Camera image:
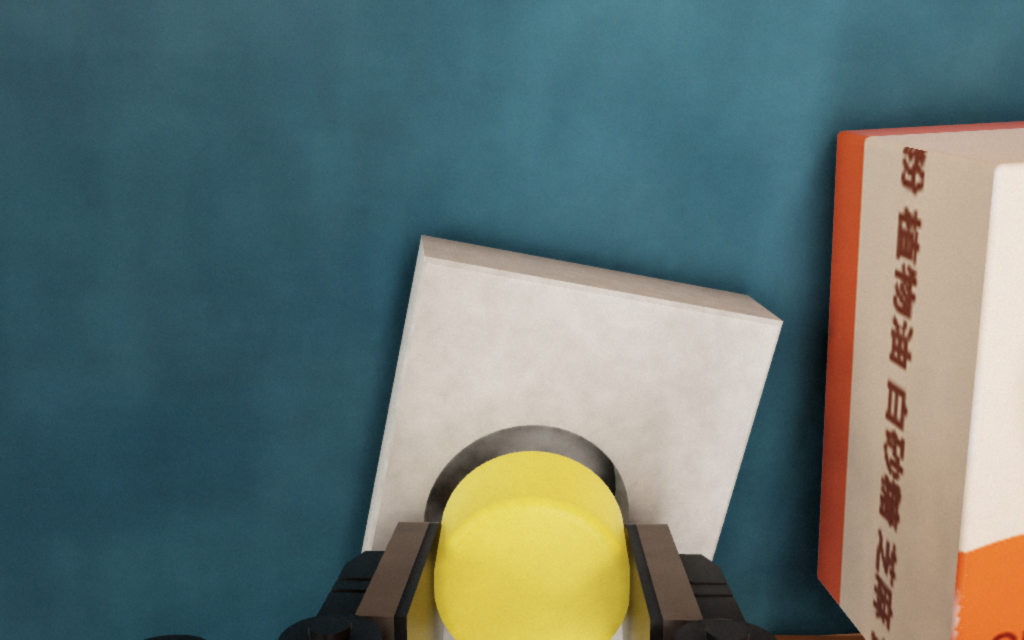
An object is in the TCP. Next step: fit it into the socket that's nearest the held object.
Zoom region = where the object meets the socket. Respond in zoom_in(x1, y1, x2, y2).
zoom_in(360, 260, 740, 640)
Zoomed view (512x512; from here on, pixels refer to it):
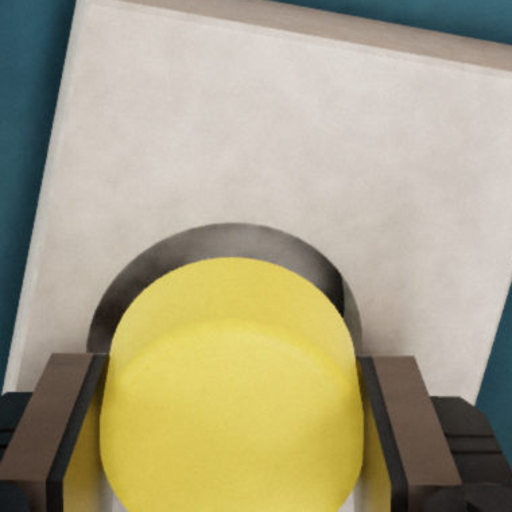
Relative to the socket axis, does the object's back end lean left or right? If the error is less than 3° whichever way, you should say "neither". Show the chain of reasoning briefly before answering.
Leading end at (232, 369)
10 mm back along its center line: (231, 412)
If it were straight, that would be at (243, 411)
The difference has a component of 11.6 px left
At about 8.47 px/mm, that's 11.6 / 8.47 = 1.4 mm
Its back end leans asin(1.4 / 10) = 8° that way, so its leading end points right
So: left
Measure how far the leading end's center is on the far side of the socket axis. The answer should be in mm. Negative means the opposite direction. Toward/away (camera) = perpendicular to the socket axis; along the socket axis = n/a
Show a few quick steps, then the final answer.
Leading end at (232, 369), socket at (225, 351)
Gap along the axis ≈ 3.4 mm
Pushed straight in, it lands at (228, 356)
Its miss has a component of 4.9 px away from the camera
Scale that way ≈ 6.94 px/mm
Offset = 4.9 / 6.94 = 0.7 mm
So: +0.7
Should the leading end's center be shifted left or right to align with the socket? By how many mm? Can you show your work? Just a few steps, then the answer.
Leading end at (232, 369), socket at (225, 351)
Gap along the axis ≈ 3.4 mm
Pushed straight in, it lands at (228, 356)
Its miss has a component of 1.2 px right
Scale that way ≈ 7.81 px/mm
Offset = 1.2 / 7.81 = 0.2 mm
So: left, 0.2 mm
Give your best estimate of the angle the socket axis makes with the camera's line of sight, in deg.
29°
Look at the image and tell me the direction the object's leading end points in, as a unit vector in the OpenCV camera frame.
[0.02, -0.29, 0.96]
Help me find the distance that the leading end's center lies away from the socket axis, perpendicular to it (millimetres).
0.7 mm
